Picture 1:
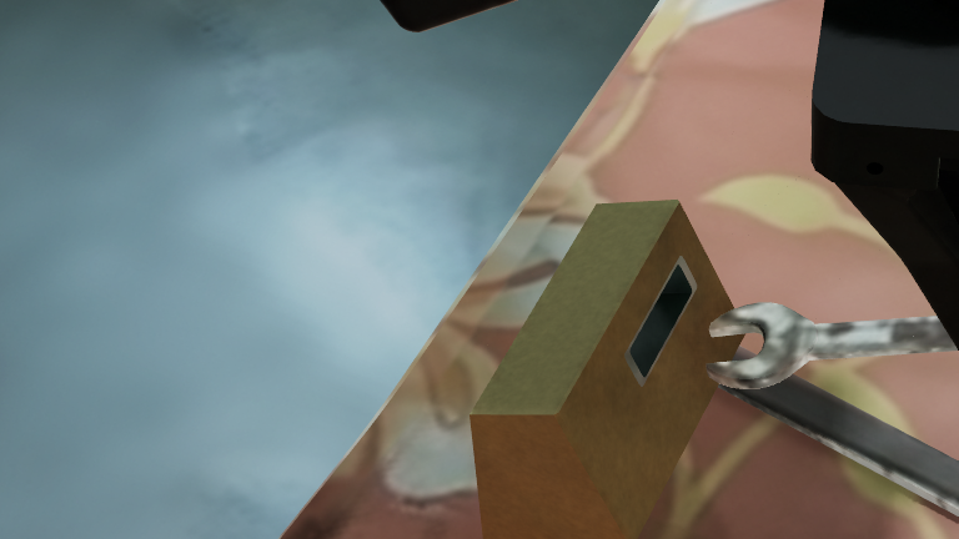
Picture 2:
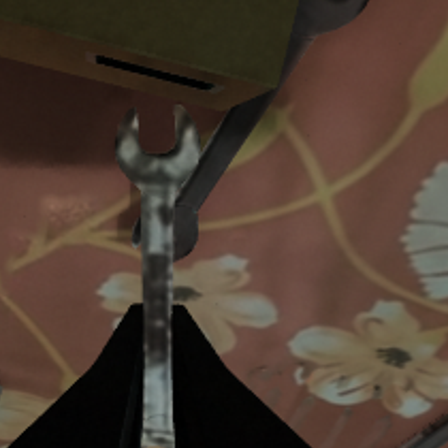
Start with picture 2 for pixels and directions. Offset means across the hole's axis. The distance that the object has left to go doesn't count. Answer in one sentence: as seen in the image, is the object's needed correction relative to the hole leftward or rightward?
Its needed correction is leftward.

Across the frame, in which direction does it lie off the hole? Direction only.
right

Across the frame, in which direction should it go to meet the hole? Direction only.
left

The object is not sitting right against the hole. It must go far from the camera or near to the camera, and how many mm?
Near to the camera, by 10.6 mm.

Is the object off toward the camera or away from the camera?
away from the camera

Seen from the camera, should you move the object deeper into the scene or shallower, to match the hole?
Shallower

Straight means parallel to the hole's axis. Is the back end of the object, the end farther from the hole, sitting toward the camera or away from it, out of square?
Away from it

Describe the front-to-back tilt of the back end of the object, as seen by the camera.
Leaning away from the camera

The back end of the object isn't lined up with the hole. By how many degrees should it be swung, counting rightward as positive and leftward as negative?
-13°
